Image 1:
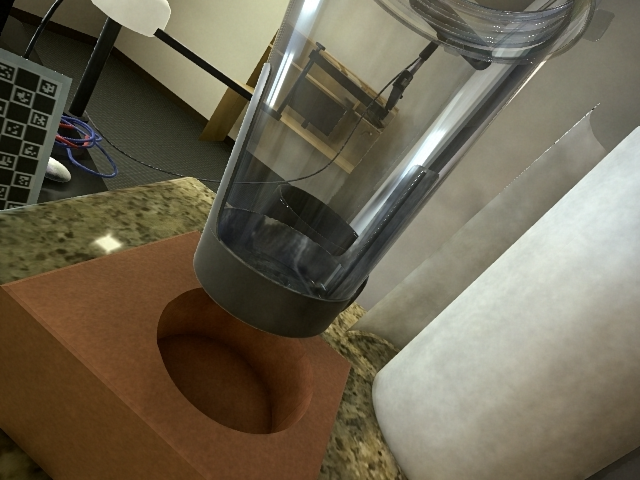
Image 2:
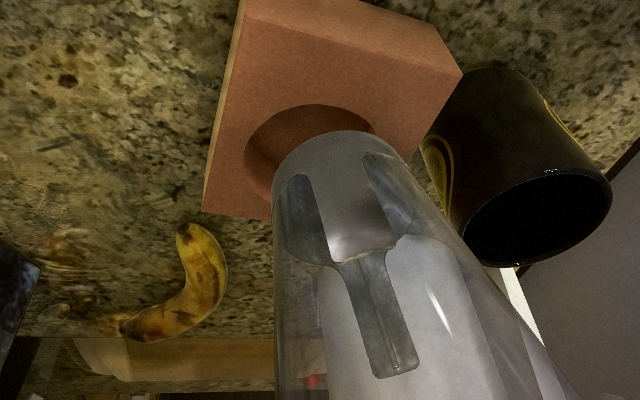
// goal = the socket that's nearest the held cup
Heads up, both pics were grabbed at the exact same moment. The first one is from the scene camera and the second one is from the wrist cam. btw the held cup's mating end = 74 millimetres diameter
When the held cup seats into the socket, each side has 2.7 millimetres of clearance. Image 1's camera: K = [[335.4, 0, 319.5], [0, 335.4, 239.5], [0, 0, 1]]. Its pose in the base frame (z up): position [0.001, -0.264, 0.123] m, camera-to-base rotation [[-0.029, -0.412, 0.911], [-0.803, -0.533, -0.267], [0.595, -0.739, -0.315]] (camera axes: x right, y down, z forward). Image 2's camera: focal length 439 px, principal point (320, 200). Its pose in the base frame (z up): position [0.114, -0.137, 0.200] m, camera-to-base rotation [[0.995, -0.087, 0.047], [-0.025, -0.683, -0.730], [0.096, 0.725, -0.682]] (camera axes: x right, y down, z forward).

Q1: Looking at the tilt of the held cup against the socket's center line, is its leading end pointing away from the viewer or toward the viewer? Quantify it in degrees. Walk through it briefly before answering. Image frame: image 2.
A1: If it were straight, the held cup would be seen about 46° from end-on
It's seen about 40° from end-on
Its back end leans 46 - 40 = 6° toward the viewer, so its leading end points away from the viewer
Final answer: away, 6°

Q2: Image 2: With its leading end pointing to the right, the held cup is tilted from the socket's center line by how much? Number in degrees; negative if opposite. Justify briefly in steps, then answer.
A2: Leading end at (337, 186)
50 mm back along its center line: (361, 257)
If it were straight, that would be at (351, 266)
The difference has a component of 11.4 px to the right
At about 2.32 px/mm, that's 11.4 / 2.32 = 4.9 mm
Its back end leans asin(4.9 / 50) = 6° that way, so its leading end points to the left
Final answer: -6

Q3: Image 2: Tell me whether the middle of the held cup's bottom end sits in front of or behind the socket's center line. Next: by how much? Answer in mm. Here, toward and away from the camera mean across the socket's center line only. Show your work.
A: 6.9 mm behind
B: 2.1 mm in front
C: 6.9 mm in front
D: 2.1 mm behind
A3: Image 2: leading end at (337, 186), socket at (313, 164)
Image 1: leading end at (264, 288), socket at (244, 348)
Let g be the gap along the axis, d the offset away from image 2's camera, and s the offset to the right in image 2
s ≈ 10.9 mm
In image 2 it looks 12.8 mm out along the axis: 0.67 g + 0.74 d - 0.02 s = 12.8
In image 1 it looks -10.7 mm across the axis (right is positive): 0.92 d - 0.4 s = -10.7
Solving: g = 27.0 mm, d = -6.9 mm
Final answer: C
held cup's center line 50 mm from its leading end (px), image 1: (316, 196)
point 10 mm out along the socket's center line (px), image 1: (255, 334)
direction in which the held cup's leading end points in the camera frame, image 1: [-0.50, 0.83, 0.26]
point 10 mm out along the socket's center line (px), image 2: (315, 176)
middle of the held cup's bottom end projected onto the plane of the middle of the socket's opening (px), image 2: (331, 151)
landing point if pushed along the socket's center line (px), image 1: (234, 326)

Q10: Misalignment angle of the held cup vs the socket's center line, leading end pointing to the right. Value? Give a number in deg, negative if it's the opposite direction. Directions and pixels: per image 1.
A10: 8

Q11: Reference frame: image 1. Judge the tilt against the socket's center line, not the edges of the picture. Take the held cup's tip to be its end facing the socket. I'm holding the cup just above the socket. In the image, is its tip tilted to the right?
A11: Yes
